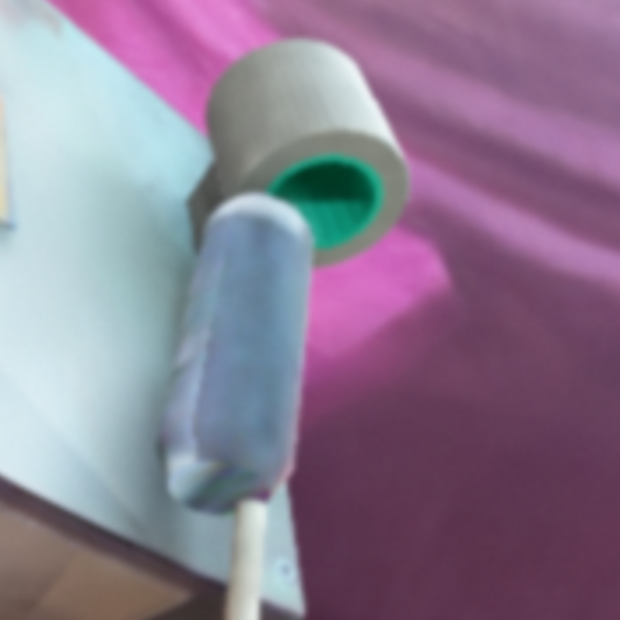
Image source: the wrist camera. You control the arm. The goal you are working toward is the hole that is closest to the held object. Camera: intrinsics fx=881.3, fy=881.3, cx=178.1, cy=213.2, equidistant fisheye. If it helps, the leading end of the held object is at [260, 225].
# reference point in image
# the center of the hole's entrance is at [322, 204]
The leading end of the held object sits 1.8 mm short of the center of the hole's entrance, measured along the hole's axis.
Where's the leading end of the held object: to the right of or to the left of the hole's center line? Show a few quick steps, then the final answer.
Leading end at [260, 225], hole at [322, 204]
Gap along the axis ≈ 1.8 mm
Pushed straight in, it lands at [258, 219]
Its miss has a component of 64.9 px left
Scale that way ≈ 4.87 px/mm
Offset = 64.9 / 4.87 = 13.3 mm
Answer: Left
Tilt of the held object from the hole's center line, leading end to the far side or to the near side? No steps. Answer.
Far side
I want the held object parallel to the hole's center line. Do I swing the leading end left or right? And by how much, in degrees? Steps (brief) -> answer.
Leading end at [260, 225]
50 mm back along its center line: [236, 424]
If it were straight, that would be at [318, 428]
The difference has a component of 75.4 px left
At about 6.07 px/mm, that's 75.4 / 6.07 = 12.4 mm
Its tail end leans asin(12.4 / 50) = 14° that way, so its leading end points right
Answer: 14 degrees left
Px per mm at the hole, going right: 4.8
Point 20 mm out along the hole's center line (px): [348, 274]
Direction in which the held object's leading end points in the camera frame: [0.14, -0.64, 0.76]
